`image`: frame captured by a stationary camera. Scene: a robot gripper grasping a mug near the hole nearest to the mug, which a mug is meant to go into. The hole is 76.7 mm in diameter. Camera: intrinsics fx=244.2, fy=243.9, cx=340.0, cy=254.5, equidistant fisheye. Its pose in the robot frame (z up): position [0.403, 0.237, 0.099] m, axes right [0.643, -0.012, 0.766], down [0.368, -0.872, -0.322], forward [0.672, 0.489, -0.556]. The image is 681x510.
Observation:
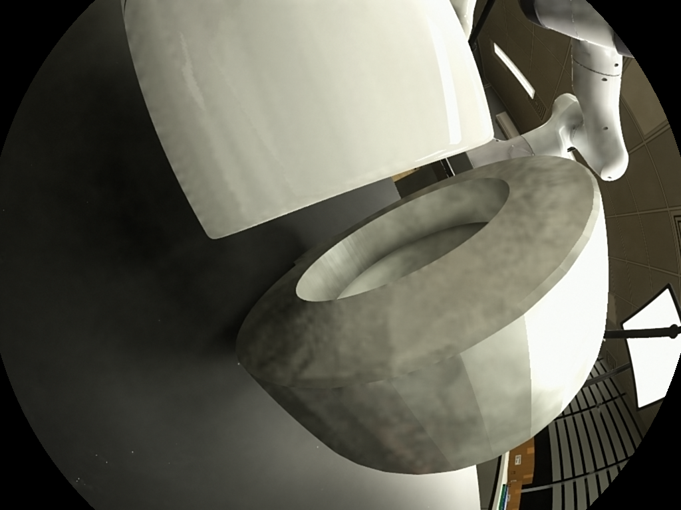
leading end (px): (347, 176)
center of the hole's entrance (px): (396, 227)
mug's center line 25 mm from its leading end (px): (310, 85)
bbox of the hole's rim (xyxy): [296, 178, 509, 301]
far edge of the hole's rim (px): (385, 213)
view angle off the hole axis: 77°
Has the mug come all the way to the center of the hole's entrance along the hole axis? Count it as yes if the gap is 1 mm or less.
no
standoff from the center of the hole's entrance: 21.1 mm
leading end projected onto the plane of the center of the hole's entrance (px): (389, 251)
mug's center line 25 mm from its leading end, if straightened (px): (296, 95)
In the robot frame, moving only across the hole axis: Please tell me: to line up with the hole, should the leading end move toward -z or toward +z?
-z
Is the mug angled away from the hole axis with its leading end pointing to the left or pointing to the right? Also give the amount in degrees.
left, 10°
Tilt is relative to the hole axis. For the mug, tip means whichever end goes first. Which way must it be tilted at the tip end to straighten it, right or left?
right
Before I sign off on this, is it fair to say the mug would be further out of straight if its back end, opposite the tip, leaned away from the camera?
No
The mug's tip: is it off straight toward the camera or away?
Away, by 5°.
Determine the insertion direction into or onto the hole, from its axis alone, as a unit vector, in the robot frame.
[0.77, -0.64, 0.00]
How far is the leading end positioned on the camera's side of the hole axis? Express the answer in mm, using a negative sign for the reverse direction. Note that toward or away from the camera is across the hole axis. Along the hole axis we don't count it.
19.6
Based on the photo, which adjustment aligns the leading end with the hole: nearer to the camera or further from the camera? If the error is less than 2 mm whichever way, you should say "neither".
further
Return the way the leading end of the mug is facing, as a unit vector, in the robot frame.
[0.77, -0.61, -0.20]
